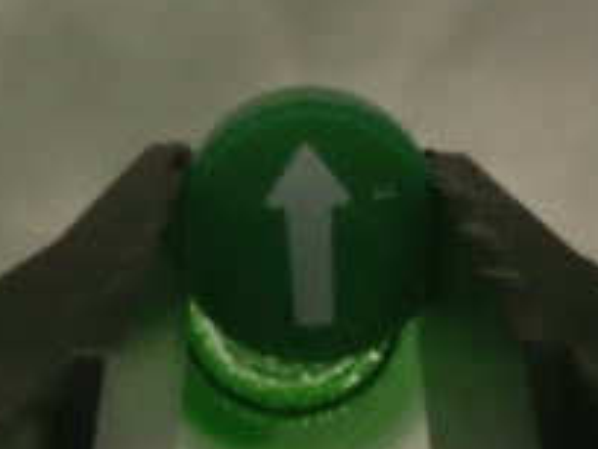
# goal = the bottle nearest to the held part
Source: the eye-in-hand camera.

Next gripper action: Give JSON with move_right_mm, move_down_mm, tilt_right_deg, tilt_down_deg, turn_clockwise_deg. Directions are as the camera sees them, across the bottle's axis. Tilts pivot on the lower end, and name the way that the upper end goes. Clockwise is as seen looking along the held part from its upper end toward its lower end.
{"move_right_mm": -2.0, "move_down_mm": 8.6, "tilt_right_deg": 0, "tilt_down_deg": -20, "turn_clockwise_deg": 0}
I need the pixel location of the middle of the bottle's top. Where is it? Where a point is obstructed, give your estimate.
(290, 292)
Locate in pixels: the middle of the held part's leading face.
(307, 213)
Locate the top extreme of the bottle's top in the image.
(289, 192)
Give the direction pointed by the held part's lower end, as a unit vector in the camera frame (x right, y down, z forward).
[0.05, -0.20, 0.98]
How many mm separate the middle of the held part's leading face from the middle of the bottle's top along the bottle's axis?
Unclear when looking along the axis: probably 2 to 18 mm. A look from the side would help.
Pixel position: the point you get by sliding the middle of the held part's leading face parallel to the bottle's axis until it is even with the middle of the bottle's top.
(305, 222)
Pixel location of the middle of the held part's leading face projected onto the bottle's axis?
(291, 287)
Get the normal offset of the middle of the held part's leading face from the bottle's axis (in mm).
8.9 mm
